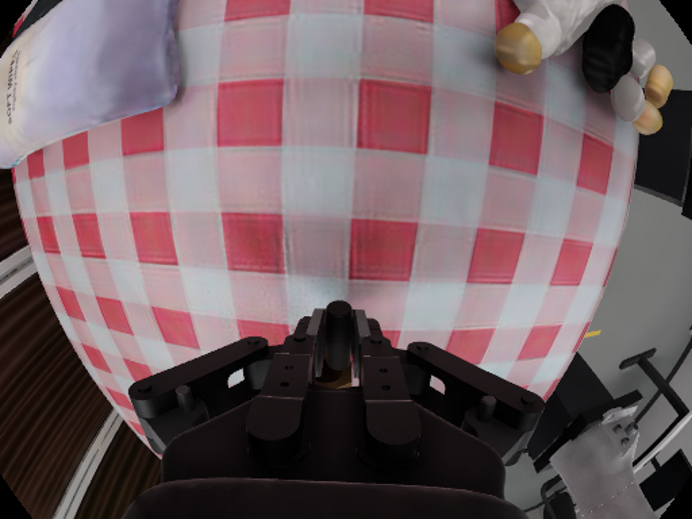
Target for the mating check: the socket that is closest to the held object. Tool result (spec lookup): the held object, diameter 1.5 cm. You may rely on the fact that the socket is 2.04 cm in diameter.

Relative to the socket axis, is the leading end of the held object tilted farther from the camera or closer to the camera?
farther
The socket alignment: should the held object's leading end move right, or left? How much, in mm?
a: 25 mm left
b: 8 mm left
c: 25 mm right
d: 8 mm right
b
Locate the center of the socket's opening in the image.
(326, 370)
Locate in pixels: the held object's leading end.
(338, 360)
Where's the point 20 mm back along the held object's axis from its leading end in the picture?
(338, 338)
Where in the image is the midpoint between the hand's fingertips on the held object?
(338, 330)
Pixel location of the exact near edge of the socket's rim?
(326, 382)
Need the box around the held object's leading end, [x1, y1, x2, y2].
[326, 351, 350, 370]
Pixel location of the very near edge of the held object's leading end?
(339, 370)
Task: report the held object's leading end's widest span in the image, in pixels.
25
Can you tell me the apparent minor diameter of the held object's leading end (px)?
19
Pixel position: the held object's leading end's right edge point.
(351, 360)
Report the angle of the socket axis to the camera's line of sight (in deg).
43
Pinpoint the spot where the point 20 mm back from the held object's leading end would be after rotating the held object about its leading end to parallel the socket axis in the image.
(338, 336)
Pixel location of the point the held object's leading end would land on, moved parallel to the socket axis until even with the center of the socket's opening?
(338, 366)
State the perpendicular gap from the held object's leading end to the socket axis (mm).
8
